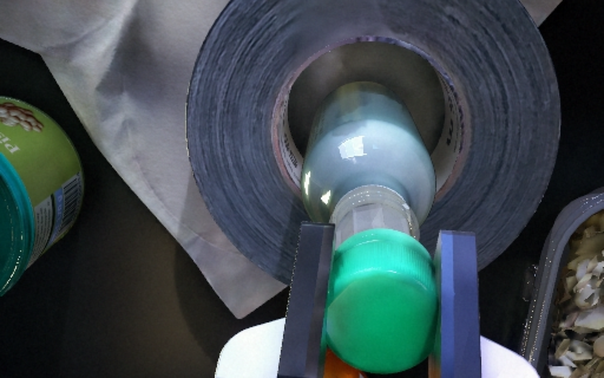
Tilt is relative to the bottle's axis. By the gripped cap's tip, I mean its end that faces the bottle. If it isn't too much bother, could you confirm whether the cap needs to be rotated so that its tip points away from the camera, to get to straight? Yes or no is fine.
Yes

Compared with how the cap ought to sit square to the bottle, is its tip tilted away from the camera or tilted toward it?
Toward it

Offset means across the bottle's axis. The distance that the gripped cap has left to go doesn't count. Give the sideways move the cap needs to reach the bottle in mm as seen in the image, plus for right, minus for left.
-0.8 mm

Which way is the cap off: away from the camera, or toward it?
toward

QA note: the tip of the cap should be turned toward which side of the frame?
Left
